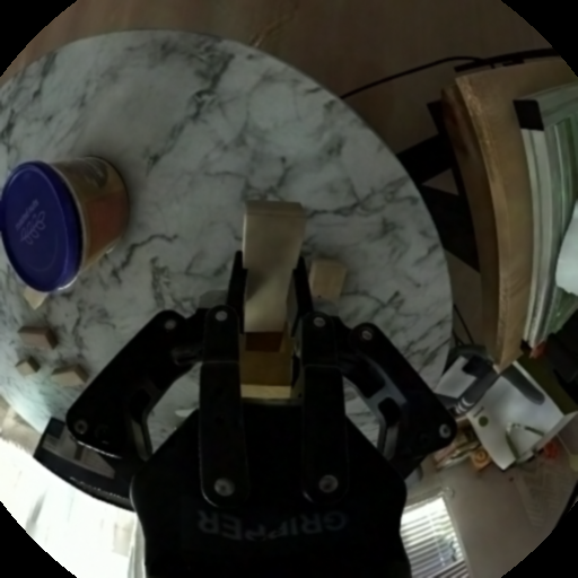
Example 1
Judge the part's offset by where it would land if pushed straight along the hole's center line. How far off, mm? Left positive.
4 mm

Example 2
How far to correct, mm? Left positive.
-4 mm

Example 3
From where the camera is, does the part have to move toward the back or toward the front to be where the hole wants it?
front

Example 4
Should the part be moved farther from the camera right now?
No

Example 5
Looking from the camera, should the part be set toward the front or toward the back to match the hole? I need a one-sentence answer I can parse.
It should be set toward the front.

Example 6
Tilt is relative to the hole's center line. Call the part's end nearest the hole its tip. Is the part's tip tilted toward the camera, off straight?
Yes.

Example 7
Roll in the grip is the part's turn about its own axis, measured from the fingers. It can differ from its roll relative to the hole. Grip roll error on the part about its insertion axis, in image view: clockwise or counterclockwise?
counterclockwise

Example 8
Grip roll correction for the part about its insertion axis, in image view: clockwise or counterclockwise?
clockwise

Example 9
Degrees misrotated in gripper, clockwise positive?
-6°

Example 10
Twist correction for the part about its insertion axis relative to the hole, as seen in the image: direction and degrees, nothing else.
clockwise 6°

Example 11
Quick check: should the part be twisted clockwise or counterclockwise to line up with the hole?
clockwise

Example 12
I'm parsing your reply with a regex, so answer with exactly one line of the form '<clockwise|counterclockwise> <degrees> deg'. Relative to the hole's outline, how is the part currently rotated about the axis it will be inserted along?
counterclockwise 6 deg
